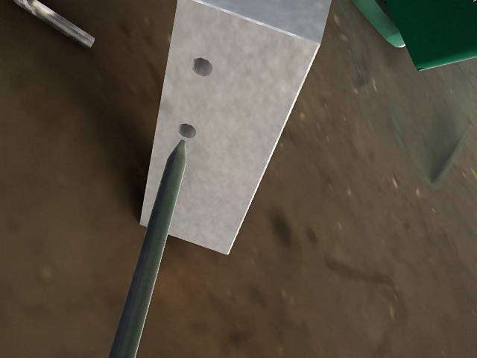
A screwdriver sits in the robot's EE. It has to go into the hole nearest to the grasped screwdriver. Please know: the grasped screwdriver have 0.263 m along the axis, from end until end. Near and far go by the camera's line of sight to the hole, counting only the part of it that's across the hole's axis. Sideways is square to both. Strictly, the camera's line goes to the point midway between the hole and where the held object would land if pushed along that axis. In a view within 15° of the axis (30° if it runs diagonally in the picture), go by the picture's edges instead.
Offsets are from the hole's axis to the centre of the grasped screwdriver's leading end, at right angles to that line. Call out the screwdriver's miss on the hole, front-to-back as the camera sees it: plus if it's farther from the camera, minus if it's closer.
-2.5 mm
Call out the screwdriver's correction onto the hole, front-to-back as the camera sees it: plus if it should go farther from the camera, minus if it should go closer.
+2.5 mm
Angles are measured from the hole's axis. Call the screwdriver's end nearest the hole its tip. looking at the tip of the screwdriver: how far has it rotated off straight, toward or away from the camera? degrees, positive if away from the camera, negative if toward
+5°
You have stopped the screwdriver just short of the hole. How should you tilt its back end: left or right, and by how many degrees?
Left, 6°
